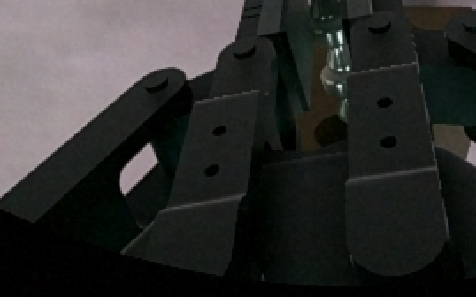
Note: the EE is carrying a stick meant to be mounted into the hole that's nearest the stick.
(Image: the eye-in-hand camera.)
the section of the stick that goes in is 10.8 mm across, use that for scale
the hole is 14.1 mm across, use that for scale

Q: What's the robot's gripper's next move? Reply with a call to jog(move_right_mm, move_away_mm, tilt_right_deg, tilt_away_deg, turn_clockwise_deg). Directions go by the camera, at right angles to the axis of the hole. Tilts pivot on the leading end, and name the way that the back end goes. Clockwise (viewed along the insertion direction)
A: jog(-5.7, -0.9, 0, -1, 0)
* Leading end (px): (353, 115)
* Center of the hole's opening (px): (337, 130)
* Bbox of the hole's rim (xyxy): [313, 113, 361, 148]
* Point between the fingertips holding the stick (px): (324, 0)
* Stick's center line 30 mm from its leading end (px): (329, 26)
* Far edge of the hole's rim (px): (333, 114)
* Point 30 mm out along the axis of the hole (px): (312, 43)
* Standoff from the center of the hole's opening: 2.8 mm
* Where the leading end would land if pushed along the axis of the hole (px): (356, 123)
